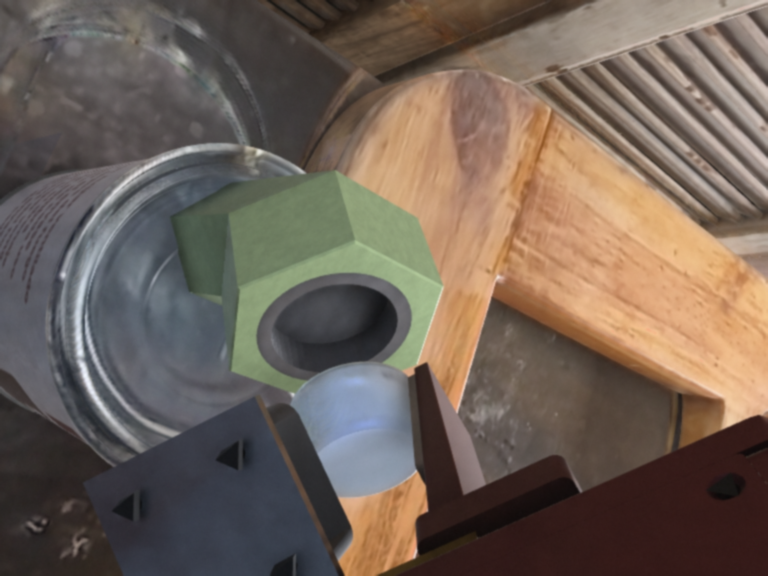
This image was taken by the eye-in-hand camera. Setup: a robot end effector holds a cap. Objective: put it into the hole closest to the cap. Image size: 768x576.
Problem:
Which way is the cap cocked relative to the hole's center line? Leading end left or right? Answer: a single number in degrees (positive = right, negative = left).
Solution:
0.1
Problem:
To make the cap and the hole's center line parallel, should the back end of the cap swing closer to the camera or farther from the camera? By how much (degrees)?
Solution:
Farther, 0.8°
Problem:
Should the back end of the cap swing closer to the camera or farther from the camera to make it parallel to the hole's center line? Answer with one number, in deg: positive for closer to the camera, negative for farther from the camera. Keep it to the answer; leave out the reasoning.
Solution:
-0.8
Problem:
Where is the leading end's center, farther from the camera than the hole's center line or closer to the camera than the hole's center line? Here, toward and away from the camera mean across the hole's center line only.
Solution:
Farther
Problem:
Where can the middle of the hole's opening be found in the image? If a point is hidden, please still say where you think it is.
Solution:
(335, 330)
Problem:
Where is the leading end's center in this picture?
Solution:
(352, 404)
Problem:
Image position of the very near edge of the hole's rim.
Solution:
(325, 286)
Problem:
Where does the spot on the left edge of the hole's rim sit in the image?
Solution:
(272, 345)
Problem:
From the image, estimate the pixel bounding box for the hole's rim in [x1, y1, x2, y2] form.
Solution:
[271, 284, 397, 372]
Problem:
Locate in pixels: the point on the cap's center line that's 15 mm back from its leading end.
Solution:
(364, 455)
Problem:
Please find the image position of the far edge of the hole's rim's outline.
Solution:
(344, 369)
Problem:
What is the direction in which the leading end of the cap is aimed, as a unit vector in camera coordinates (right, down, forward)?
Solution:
[-0.21, -0.68, 0.70]
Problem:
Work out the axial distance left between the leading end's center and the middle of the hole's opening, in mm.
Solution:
19.9 mm
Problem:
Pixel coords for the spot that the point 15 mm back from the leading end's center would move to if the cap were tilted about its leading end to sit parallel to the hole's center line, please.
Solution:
(364, 455)
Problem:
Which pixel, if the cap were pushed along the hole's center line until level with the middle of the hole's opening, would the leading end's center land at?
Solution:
(338, 344)
